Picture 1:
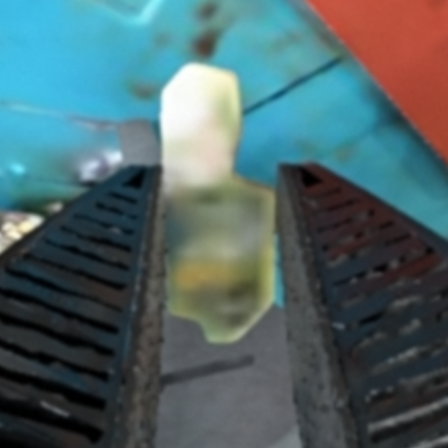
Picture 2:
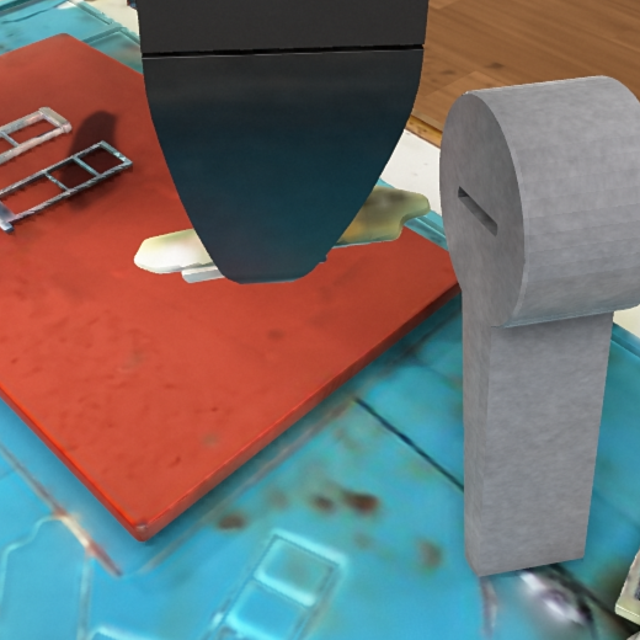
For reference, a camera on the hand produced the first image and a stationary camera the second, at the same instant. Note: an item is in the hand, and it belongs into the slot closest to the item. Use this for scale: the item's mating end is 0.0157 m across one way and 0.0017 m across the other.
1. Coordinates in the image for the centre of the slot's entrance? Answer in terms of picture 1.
(202, 370)

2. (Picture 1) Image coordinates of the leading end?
(227, 341)

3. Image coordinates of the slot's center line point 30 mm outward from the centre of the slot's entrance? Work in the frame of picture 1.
(176, 223)

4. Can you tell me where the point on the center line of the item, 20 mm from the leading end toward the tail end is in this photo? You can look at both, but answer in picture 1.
(210, 232)

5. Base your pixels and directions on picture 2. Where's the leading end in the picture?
(429, 201)

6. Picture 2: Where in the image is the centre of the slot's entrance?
(476, 210)

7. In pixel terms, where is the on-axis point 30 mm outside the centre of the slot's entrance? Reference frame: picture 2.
(279, 237)

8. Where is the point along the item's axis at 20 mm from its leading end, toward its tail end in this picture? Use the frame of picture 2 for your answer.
(302, 230)

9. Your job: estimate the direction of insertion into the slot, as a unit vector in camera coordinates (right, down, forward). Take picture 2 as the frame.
[0.98, -0.13, 0.12]

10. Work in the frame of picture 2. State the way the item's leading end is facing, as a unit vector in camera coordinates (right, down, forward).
[0.97, -0.22, 0.08]

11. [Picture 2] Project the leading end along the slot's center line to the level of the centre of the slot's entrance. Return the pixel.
(466, 196)

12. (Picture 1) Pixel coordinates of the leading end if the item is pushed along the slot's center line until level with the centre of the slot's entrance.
(231, 367)

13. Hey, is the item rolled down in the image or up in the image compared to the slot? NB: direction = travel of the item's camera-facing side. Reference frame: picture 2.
Down

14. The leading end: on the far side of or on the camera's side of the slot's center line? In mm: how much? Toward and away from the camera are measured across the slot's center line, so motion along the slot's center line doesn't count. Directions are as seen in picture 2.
4 mm to the far side

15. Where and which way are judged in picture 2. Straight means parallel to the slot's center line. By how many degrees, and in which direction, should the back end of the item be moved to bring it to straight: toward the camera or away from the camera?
2°, toward the camera

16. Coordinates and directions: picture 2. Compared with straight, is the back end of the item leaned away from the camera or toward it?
Away from the camera

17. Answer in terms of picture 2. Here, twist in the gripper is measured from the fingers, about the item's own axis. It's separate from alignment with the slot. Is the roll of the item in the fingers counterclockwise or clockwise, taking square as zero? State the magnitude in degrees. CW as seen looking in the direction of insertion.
3° counterclockwise

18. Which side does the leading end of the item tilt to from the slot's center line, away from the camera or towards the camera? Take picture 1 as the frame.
Towards

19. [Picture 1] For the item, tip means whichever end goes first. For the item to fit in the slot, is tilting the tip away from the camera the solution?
Yes
